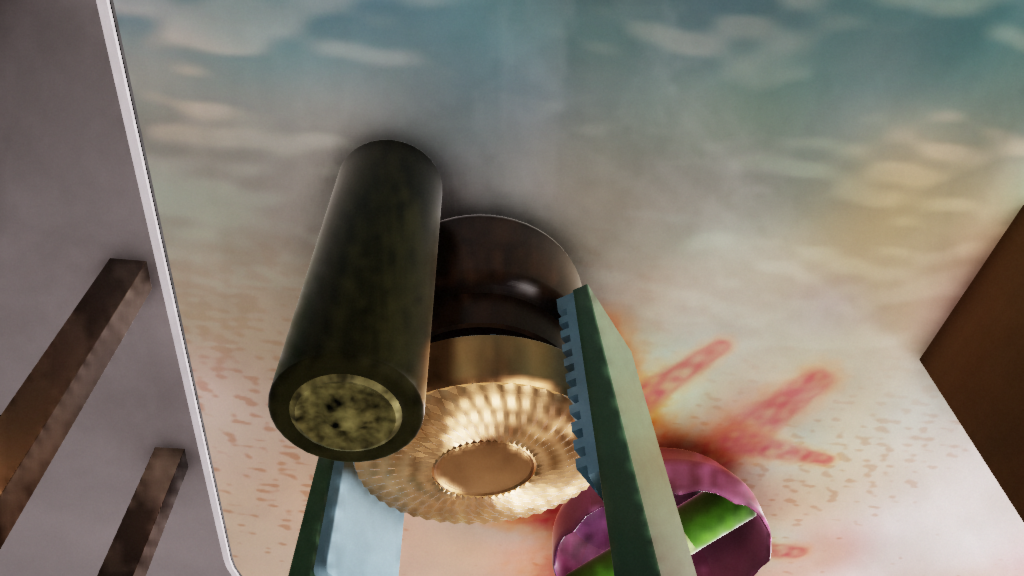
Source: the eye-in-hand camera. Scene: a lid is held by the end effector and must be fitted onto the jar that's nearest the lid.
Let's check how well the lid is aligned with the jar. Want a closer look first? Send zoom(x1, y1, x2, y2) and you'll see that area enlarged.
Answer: zoom(320, 196, 700, 576)
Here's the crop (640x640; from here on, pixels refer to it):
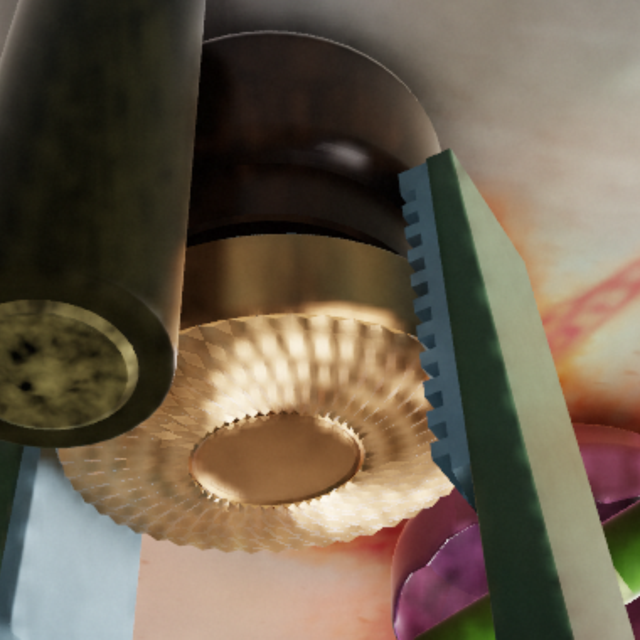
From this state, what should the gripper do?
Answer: Swing the lid's back end 3° to the left and 8° toward the viewer, pivoting on its leading end. Then slide it straight on.
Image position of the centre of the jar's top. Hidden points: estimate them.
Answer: (270, 344)
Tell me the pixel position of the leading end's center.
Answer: (271, 369)
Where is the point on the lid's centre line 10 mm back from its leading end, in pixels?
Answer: (275, 435)
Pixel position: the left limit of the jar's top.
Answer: (96, 346)
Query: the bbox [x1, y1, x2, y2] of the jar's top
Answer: [95, 212, 442, 456]
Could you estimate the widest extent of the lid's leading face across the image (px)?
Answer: 416
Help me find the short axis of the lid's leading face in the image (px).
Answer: 246
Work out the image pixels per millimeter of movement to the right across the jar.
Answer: 7.4
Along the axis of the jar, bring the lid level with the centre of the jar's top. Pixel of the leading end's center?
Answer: (271, 343)
